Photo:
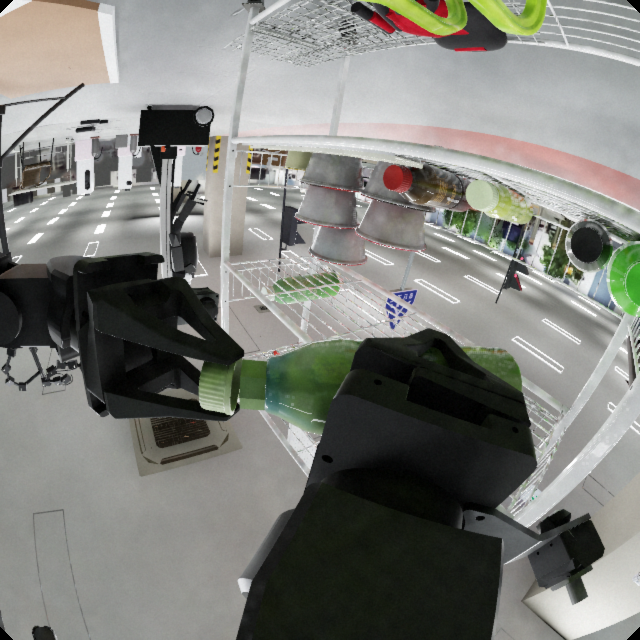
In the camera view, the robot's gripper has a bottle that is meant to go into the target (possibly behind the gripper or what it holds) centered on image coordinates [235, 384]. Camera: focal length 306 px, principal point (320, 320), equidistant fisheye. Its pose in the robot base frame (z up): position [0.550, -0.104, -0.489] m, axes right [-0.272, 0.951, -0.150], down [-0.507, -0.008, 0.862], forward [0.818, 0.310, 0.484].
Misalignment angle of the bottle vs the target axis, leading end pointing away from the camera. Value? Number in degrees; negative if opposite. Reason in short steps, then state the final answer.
If it were straight, the bottle would be seen about 81° from end-on
It's seen about 86° from end-on
Its tail end leans 86 - 81 = 5° farther from the camera, so its leading end points closer to the camera
Answer: -5

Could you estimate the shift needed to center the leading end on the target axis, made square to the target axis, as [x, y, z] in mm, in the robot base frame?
[0.3, 0.1, 2.4]

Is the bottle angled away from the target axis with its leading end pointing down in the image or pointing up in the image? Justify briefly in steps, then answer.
Leading end at (241, 382)
30 mm back along its center line: (300, 386)
If it were straight, that would be at (300, 390)
The difference has a component of 4.1 px up in the image
At about 1.94 px/mm, that's 4.1 / 1.94 = 2.1 mm
Its tail end leans asin(2.1 / 30) = 4° that way, so its leading end points down in the image
Answer: down

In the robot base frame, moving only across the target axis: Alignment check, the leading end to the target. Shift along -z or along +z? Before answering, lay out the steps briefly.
Move down in the image ≈ 1.6 mm, along [-0.65, -0.19, 0.73]
Move farther from the camera ≈ 1.9 mm, along [0.71, 0.20, 0.68]
z: 1.6 × 0.73 + 1.9 × 0.68 = 2.5 mm
Answer: +z

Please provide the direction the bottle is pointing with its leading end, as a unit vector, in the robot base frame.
[0.17, -0.98, 0.00]

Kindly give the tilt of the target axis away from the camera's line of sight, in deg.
80

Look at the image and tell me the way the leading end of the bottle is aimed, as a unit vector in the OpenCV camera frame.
[-0.98, -0.08, -0.16]

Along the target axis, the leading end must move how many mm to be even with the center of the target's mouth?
3.2 mm

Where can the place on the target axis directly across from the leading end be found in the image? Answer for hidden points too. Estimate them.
(241, 385)

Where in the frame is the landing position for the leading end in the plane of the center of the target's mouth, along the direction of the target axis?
(235, 381)

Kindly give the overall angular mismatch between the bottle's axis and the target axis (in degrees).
6
